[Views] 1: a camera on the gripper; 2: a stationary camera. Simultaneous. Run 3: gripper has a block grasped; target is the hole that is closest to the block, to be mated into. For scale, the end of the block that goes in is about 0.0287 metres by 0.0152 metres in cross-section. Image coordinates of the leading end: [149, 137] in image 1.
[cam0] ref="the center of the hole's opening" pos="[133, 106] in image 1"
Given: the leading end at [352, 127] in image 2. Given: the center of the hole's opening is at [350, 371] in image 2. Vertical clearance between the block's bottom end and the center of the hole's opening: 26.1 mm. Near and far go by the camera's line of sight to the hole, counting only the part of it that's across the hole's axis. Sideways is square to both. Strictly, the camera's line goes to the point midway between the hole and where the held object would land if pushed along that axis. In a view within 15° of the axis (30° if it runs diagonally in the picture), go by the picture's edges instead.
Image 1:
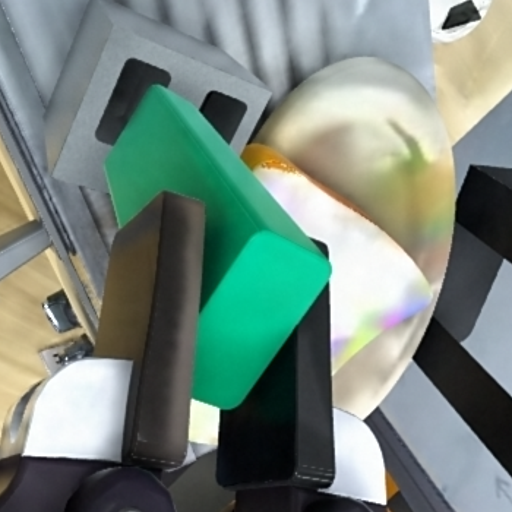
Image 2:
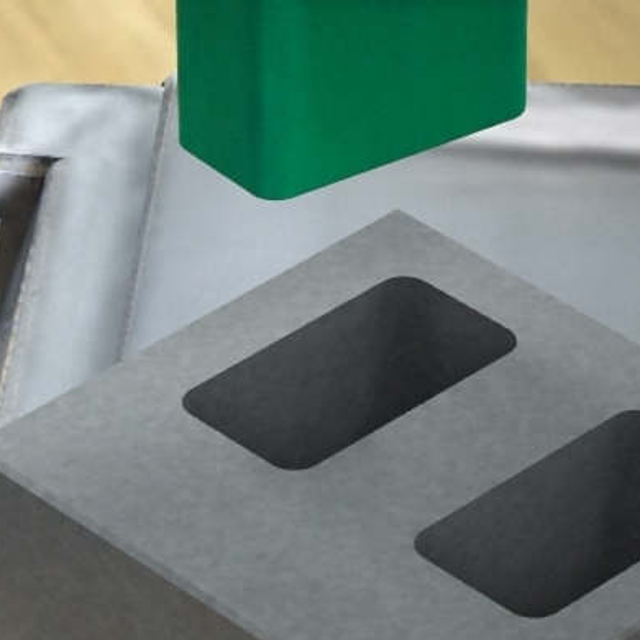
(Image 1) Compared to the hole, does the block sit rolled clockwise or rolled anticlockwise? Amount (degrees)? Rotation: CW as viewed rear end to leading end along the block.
8° clockwise
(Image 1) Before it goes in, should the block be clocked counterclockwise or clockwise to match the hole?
counterclockwise
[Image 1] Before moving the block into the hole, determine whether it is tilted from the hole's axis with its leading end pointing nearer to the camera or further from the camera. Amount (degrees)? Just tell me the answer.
5° further
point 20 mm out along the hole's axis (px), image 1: [144, 129]
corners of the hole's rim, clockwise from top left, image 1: [127, 55], [174, 73], [137, 154], [92, 139]
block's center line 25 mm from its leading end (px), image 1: [165, 168]
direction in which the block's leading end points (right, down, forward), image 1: [-0.25, -0.35, 0.90]
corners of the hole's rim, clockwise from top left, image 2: [169, 401], [404, 269], [529, 341], [293, 478]
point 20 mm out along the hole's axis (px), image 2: [350, 185]
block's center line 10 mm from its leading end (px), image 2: [352, 23]
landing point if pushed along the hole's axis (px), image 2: [352, 371]
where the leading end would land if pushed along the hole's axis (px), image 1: [133, 106]
